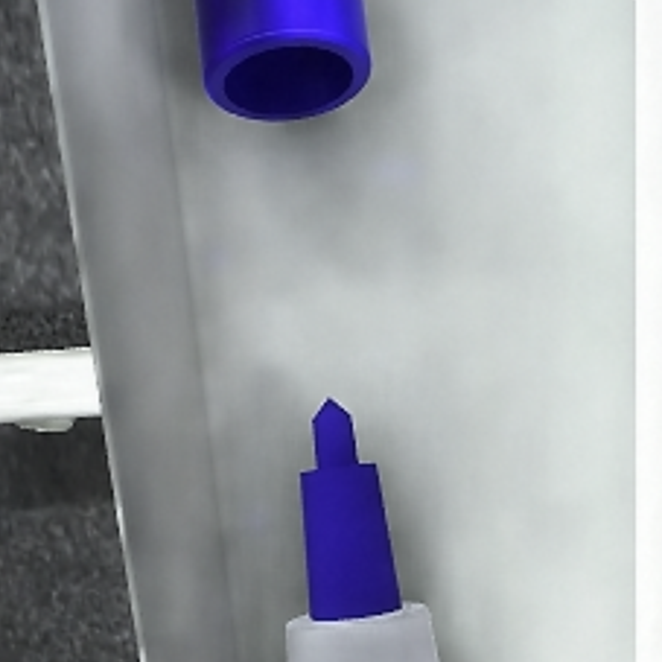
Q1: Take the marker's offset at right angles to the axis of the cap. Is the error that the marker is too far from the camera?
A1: Yes
